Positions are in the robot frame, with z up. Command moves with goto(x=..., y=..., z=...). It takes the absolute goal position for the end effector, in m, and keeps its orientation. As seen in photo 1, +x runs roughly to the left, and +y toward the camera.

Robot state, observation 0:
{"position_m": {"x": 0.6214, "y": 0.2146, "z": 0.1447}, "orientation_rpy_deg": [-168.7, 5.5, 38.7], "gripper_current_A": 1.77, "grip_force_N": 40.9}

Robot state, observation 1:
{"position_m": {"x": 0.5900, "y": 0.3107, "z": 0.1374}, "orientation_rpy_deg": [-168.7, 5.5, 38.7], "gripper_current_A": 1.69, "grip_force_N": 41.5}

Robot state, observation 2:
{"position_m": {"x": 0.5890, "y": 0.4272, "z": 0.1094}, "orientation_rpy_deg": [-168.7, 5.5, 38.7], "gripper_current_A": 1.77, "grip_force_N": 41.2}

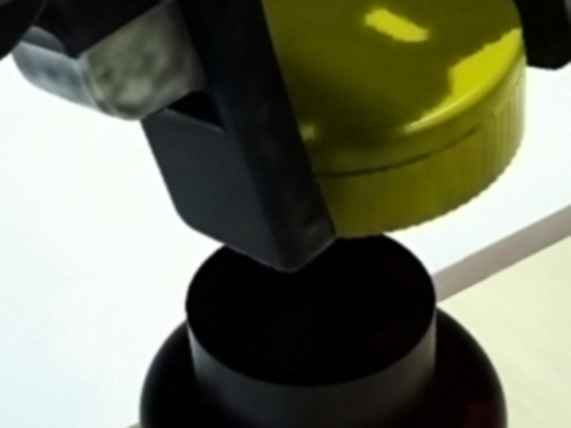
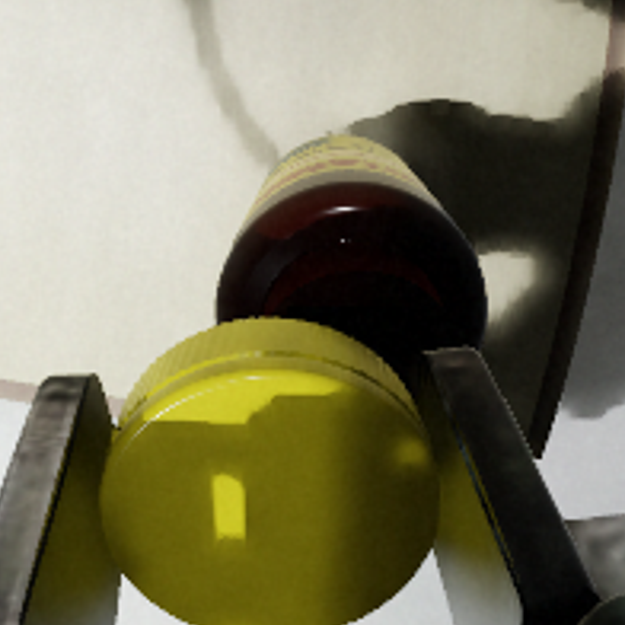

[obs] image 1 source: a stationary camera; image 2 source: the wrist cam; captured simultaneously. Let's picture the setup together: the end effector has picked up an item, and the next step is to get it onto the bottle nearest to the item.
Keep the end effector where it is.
goto(x=0.5890, y=0.4272, z=0.1094)
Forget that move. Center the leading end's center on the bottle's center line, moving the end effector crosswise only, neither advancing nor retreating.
goto(x=0.5968, y=0.4374, z=0.1094)
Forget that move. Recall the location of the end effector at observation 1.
{"x": 0.5900, "y": 0.3107, "z": 0.1374}
